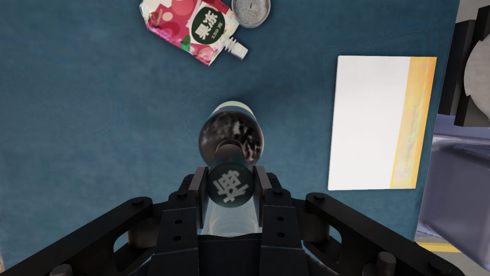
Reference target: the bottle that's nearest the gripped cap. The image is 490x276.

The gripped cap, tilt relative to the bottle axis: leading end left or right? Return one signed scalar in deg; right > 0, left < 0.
-1.0
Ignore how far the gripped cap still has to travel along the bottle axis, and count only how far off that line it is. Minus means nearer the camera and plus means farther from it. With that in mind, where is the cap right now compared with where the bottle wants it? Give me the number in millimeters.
+1.4 mm
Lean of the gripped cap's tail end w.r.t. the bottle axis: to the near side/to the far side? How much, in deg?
far side, 0.1°
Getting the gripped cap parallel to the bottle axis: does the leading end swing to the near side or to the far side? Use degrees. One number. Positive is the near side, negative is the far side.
-0.1
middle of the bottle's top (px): (229, 158)
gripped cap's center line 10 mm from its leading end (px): (230, 183)
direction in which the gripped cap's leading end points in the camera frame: [-0.05, -0.23, 0.97]
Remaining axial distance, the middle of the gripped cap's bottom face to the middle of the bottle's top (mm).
Hard to tell at this size: probably 18 to 39 mm. A closer look would settle it.
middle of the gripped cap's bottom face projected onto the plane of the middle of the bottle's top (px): (231, 160)
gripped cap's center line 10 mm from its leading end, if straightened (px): (230, 183)
